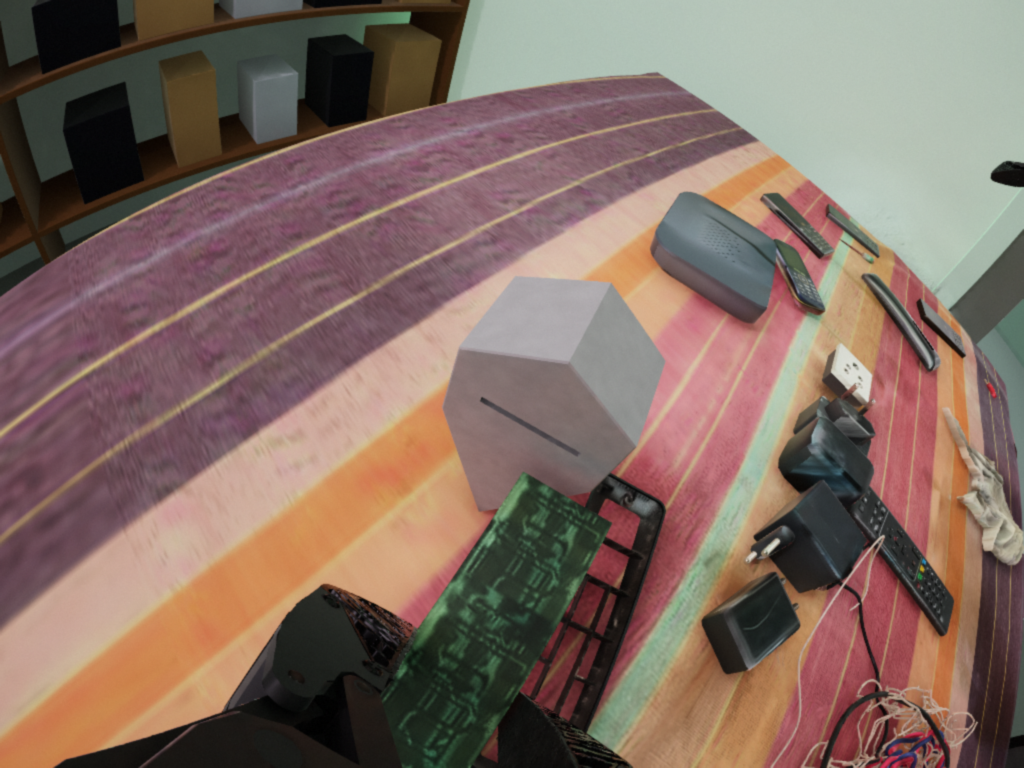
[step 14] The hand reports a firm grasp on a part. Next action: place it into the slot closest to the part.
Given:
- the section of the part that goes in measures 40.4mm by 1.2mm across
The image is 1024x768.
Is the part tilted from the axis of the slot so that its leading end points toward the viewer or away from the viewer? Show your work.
If it were straight, the part would be seen about 61° from end-on
It's seen about 64° from end-on
Its rear end leans 64 - 61 = 3° away from the viewer, so its leading end points toward the viewer
Answer: Toward
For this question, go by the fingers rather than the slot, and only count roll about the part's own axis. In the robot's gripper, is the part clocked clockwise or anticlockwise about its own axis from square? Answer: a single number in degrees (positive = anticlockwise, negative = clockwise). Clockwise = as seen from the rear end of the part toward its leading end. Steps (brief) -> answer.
Across its leading end, its midline runs from [523, 471] to [612, 523]
Square in the fingers, that would run from [525, 468] to [609, 525]
So it's rolled about 9° anticlockwise
Answer: 9
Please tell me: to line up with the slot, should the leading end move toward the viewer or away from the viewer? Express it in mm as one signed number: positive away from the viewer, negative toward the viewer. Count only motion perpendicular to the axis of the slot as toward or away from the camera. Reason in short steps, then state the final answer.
Leading end at [567, 497], slot at [530, 427]
Gap along the axis ≈ 10.0 mm
Pushed straight in, it lands at [576, 477]
Its miss has a component of 24.7 px away from the viewer
Scale that way ≈ 1.42 px/mm
Offset = 24.7 / 1.42 = 17.4 mm
Answer: -17.4
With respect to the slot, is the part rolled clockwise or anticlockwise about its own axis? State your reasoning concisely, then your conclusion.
Across its leading end, its midline runs from [523, 471] to [612, 523]
Matched to the slot, that would run from [524, 469] to [610, 524]
So it's rolled about 6° anticlockwise
Answer: Anticlockwise
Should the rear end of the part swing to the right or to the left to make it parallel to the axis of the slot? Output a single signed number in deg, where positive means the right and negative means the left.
4
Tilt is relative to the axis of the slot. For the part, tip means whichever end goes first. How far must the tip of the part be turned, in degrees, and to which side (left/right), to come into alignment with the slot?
4 degrees, left
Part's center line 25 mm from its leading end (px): [537, 550]
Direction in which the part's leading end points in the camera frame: [0.50, -0.67, 0.56]
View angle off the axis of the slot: 56°
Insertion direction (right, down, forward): [0.42, -0.67, 0.61]
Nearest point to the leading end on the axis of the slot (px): [519, 447]
